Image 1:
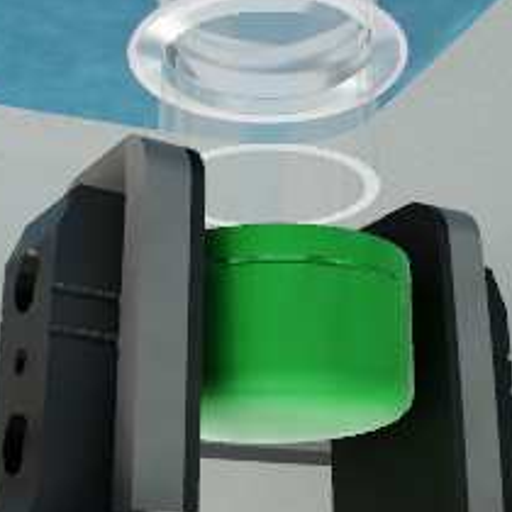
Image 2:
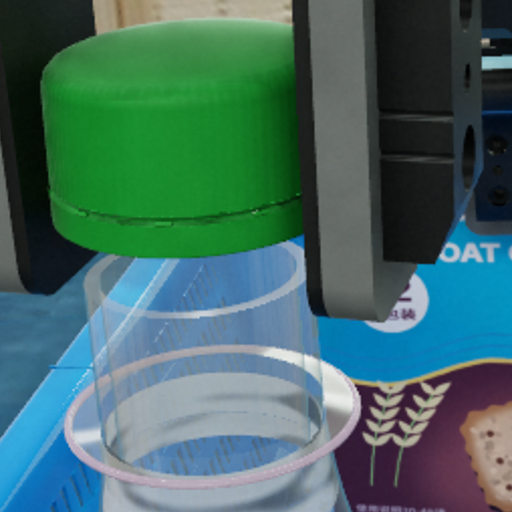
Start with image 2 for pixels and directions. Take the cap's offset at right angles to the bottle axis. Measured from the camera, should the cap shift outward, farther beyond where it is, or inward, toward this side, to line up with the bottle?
Outward
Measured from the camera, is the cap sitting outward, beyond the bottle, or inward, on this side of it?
Inward
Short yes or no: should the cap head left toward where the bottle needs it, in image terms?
Yes
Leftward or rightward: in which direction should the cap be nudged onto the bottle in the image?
Leftward
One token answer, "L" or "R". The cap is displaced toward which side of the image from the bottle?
R
